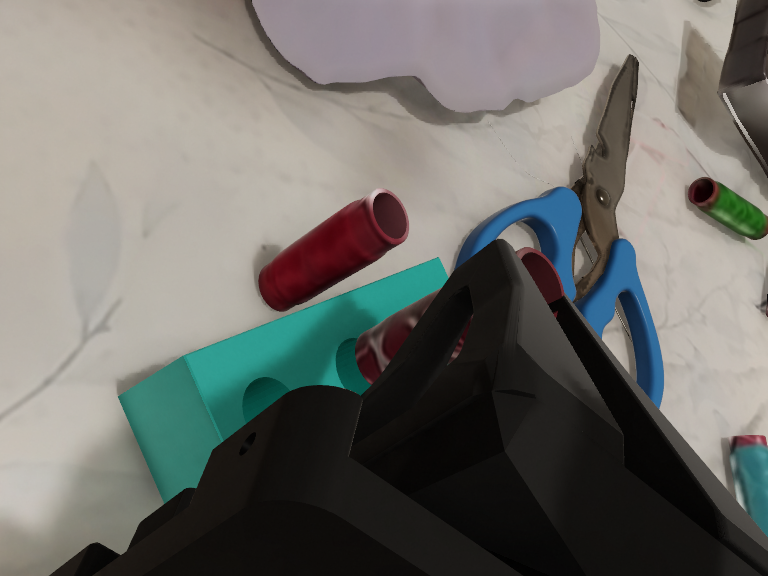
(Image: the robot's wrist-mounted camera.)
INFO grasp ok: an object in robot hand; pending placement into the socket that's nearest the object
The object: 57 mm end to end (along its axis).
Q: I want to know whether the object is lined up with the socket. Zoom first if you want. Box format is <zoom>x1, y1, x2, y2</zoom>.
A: <zoom>300, 290, 450, 440</zoom>
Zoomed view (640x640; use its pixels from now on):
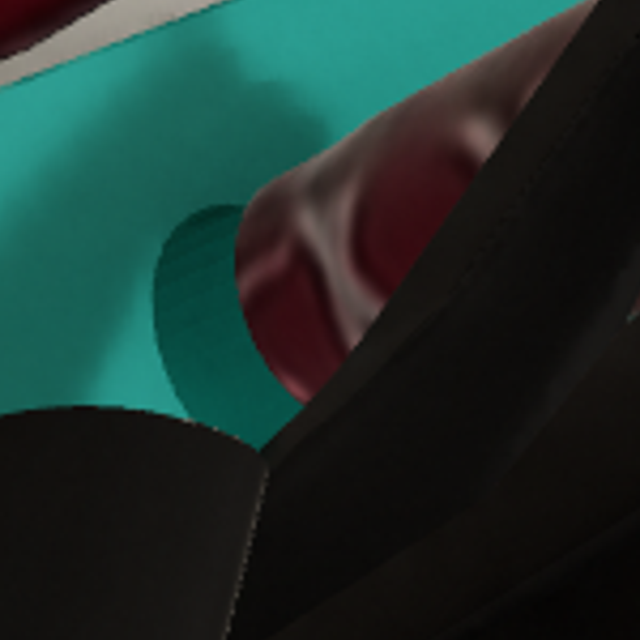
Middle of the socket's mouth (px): (261, 343)
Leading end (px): (327, 303)
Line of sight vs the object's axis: 39.3°
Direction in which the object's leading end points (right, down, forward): [-0.58, 0.34, 0.74]
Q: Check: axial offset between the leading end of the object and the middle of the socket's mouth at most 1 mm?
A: No
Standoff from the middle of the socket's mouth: 3.9 mm
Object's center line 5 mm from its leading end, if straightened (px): (378, 281)
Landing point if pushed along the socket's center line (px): (288, 320)
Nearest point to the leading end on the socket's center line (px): (300, 326)
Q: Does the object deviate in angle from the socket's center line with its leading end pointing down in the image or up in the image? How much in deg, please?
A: Down, 1.3°
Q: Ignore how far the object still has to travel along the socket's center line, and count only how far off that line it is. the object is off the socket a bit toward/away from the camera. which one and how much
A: away, 2.5 mm
